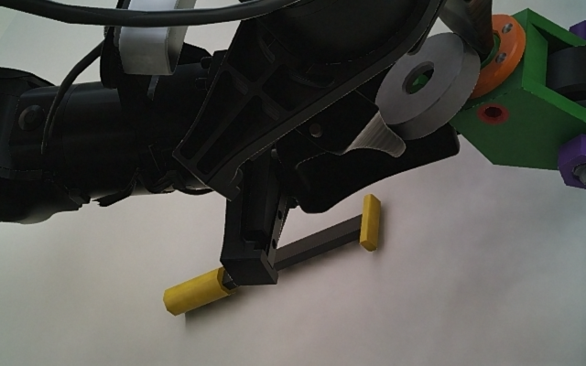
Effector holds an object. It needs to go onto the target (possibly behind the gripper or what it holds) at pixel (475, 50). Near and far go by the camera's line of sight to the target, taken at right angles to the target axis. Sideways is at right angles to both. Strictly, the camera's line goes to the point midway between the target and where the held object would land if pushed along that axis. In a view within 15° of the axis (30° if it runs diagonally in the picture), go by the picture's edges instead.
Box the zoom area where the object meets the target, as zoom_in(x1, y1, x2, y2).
zoom_in(246, 0, 586, 340)
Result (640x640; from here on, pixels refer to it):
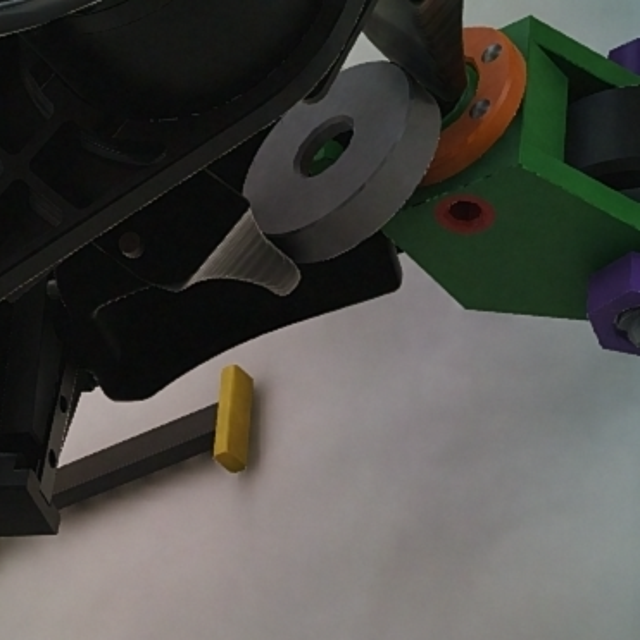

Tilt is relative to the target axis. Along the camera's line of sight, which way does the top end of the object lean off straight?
Away from the camera

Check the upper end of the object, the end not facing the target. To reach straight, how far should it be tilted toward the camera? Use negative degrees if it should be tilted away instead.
4.1°

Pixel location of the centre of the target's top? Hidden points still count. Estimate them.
[431, 95]

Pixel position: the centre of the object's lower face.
[354, 175]

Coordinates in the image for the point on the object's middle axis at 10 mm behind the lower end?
[324, 147]

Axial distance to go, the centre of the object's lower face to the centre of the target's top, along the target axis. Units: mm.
4.4 mm

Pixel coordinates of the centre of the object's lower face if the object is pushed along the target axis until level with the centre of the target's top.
[366, 187]

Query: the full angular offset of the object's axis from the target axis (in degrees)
4.2°
